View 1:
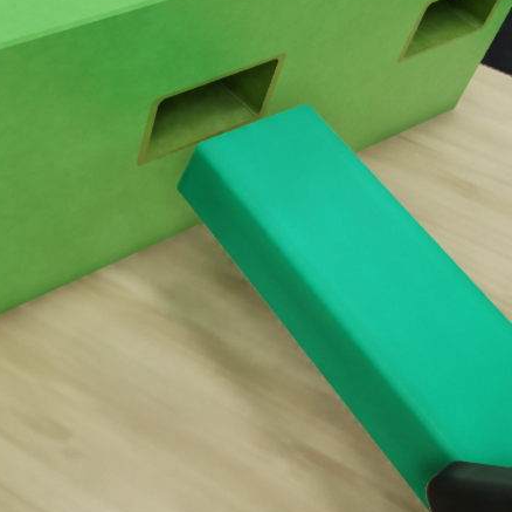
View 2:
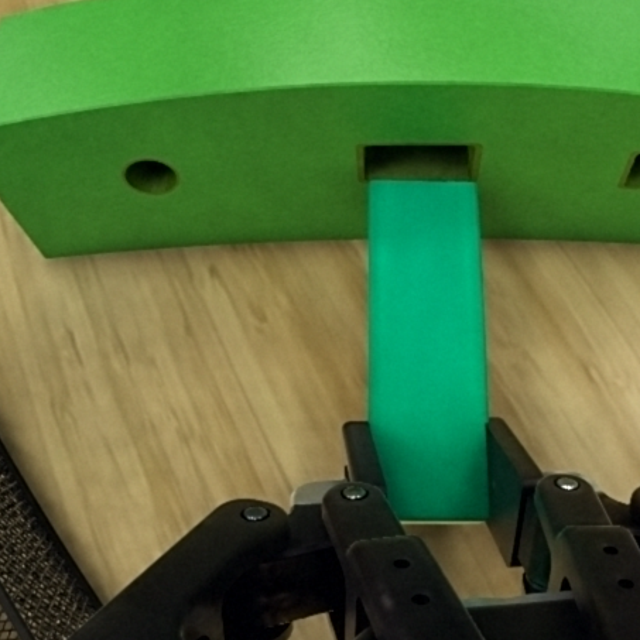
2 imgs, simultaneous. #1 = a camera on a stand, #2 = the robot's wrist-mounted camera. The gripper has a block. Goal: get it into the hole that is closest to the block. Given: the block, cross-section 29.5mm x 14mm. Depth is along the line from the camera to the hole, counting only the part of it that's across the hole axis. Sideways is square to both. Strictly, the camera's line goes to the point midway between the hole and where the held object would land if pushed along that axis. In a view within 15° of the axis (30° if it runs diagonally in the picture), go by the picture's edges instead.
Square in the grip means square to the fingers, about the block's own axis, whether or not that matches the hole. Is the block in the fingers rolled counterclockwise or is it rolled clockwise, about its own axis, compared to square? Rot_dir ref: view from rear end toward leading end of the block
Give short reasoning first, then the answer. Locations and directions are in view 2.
Across its leading end, its midline runs from [368, 191] to [473, 193]
Square in the fingers, that would run from [368, 188] to [472, 195]
So it's rolled about 6° counterclockwise
So: Counterclockwise
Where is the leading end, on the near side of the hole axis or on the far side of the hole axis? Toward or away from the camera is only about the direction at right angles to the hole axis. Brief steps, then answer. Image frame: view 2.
View 2: leading end at [421, 192], hole at [418, 163]
View 1: leading end at [241, 143], hole at [212, 108]
Let g be the gap along the axis, d the offset away from view 2's camera, and s the offset to the right in view 2
s ≈ 0.2 mm
In view 2 it looks 8.2 mm out along the axis: 0.76 g + 0.65 d = 8.2
In view 1 it looks 1.1 mm across the axis (down is positive): 0.65 d - 0.76 s = 1.1
Solving: g = 9.1 mm, d = 1.9 mm
So: Far side
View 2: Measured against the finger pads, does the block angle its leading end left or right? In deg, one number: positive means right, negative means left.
3
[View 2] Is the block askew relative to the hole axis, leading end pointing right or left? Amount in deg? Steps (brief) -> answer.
Leading end at [421, 192]
50 mm back along its center line: [426, 362]
If it were straight, that would be at [429, 353]
The difference has a component of 4.0 px left
At about 3.99 px/mm, that's 4.0 / 3.99 = 1.0 mm
Its rear end leans asin(1.0 / 50) = 1° that way, so its leading end points right
So: 1° right
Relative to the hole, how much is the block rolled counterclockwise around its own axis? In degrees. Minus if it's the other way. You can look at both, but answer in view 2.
-1
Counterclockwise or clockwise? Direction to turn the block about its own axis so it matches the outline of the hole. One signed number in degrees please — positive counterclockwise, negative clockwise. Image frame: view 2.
1
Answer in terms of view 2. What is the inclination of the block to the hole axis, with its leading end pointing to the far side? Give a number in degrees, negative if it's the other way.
-7
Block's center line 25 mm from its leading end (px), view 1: [323, 240]
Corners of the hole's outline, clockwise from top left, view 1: [159, 100], [280, 57], [258, 116], [143, 161]
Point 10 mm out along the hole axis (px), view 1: [245, 139]
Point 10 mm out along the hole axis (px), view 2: [420, 190]
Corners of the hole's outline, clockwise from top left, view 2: [362, 145], [476, 145], [471, 180], [364, 181]
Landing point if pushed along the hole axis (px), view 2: [419, 167]
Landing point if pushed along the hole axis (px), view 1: [211, 115]
